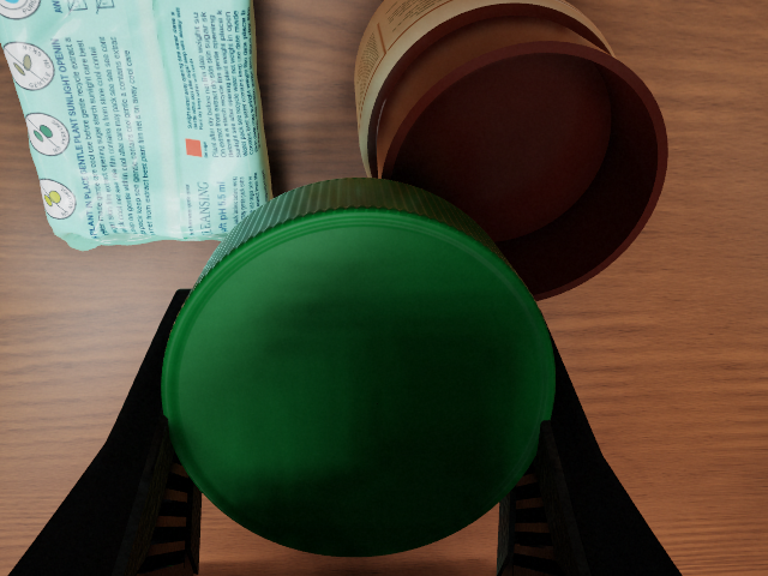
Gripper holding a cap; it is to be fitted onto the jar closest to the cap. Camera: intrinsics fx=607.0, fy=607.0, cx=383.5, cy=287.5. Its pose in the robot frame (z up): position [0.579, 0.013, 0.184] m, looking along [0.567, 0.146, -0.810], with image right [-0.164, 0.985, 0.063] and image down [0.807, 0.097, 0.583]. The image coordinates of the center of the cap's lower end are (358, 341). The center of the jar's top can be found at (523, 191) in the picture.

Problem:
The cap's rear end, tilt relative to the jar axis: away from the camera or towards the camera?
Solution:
Towards
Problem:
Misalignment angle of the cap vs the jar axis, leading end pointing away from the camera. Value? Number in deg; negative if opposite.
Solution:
15
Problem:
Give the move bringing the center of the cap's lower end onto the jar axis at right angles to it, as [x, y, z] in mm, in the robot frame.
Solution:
[-30.8, 29.9, 0.0]
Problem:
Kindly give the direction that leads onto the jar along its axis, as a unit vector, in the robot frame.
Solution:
[0.00, 0.00, -1.00]
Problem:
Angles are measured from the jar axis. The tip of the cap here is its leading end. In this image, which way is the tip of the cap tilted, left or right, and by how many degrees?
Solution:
Left, 4 degrees
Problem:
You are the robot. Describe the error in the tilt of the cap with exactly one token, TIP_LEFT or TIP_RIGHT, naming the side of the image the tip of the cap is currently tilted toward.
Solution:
TIP_LEFT
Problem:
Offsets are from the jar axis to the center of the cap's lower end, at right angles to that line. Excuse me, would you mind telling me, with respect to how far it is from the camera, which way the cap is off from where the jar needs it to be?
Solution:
Too far from the camera
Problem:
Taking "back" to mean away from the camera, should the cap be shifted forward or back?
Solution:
forward
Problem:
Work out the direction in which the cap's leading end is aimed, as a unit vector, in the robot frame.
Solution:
[0.27, 0.04, -0.96]
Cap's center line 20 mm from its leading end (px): (361, 389)
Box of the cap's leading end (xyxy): [190, 177, 521, 478]
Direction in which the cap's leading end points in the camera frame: [-0.07, -0.34, 0.94]
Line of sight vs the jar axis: 31°
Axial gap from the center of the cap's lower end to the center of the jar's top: 15 mm
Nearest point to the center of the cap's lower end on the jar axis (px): (543, 228)
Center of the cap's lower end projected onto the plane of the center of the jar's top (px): (356, 298)
